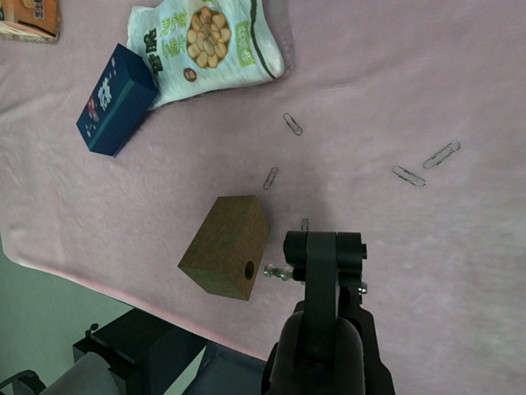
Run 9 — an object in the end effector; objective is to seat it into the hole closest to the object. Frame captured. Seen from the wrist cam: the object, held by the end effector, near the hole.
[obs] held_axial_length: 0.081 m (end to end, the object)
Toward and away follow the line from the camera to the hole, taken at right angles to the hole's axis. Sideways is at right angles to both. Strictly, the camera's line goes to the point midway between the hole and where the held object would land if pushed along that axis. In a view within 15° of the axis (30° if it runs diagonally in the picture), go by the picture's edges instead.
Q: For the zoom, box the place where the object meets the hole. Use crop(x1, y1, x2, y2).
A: crop(230, 210, 330, 310)
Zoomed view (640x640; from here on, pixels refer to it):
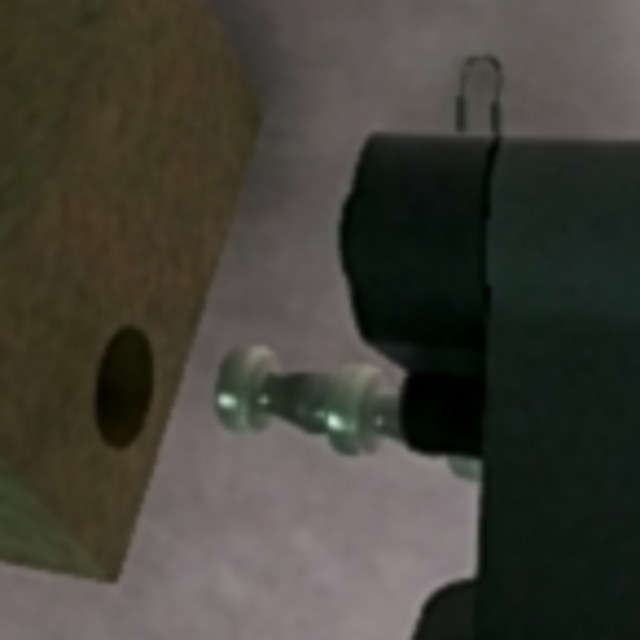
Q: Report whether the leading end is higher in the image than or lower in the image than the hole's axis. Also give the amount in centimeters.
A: Higher, 0.17 cm
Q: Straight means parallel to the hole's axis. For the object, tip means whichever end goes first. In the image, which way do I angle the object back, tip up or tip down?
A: Tip down
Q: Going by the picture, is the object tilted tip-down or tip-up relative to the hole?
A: tip-up
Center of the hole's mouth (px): [125, 386]
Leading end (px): [232, 386]
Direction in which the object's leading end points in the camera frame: [-0.86, 0.01, 0.50]
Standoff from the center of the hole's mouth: 1.57 cm
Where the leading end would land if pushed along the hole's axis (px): [133, 374]
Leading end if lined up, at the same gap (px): [225, 399]
